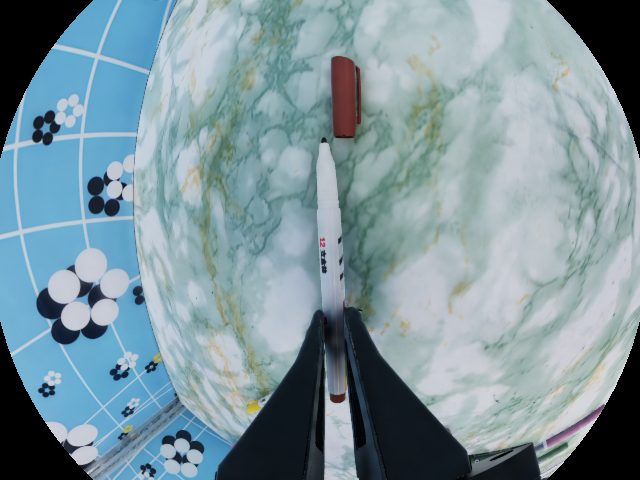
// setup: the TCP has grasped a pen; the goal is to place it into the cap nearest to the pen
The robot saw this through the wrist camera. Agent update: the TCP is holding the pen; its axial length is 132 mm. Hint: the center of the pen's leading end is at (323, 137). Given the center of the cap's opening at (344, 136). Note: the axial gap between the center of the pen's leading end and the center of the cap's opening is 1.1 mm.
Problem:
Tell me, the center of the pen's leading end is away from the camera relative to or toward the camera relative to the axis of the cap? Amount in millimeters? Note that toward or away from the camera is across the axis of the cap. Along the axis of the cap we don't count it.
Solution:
Hard to tell from this view: somewhere between 8.0 mm toward and 5.0 mm away. A closer look or another angle would help.
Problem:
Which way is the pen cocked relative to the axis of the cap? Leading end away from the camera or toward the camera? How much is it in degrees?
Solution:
13.6° away
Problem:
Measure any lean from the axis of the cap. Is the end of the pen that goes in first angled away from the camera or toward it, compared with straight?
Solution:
away
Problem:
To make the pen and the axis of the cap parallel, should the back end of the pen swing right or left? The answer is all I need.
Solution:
Left
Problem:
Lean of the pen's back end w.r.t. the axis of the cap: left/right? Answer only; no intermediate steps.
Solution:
Right
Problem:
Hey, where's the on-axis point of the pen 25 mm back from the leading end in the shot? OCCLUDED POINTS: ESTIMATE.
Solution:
(327, 191)
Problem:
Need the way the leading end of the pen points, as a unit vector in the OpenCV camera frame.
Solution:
[-0.06, -1.00, -0.06]
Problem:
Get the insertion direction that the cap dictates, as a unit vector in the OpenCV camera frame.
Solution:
[-0.01, -0.96, -0.30]
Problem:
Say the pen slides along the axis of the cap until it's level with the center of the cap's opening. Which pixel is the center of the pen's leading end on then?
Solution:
(323, 134)
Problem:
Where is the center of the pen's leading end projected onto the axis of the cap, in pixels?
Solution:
(344, 139)
